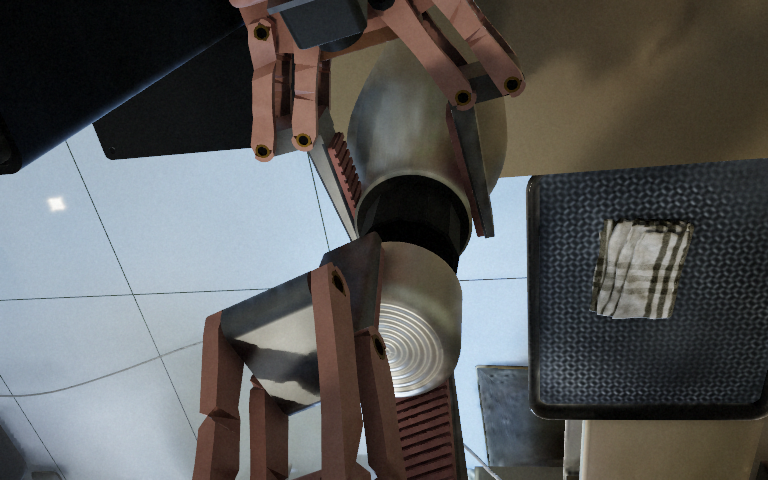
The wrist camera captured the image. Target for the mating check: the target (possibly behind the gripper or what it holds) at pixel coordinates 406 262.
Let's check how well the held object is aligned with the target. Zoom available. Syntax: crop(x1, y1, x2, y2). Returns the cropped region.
crop(310, 140, 540, 370)
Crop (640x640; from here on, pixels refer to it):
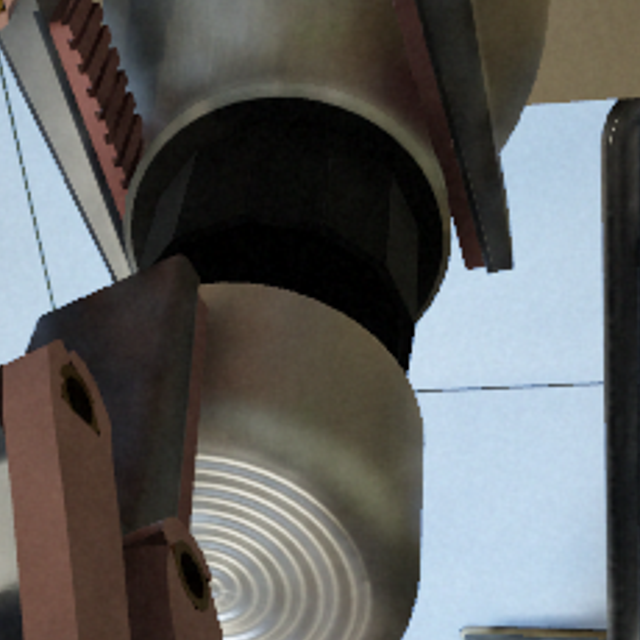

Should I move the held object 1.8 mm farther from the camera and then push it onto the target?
No. That move goes the wrong way. Tilt the held object's tail end 4 deg right, pivoting on its leading end. Move the held object 1.8 mm closer to the camera. Then push it straight on.
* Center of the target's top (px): (268, 340)
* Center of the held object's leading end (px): (251, 426)
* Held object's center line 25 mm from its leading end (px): (215, 557)
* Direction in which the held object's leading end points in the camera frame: [0.19, -0.53, 0.82]
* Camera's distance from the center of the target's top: 22.6 cm
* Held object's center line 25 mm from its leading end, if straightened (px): (229, 554)
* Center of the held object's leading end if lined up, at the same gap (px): (255, 415)
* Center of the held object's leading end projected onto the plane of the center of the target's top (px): (263, 350)
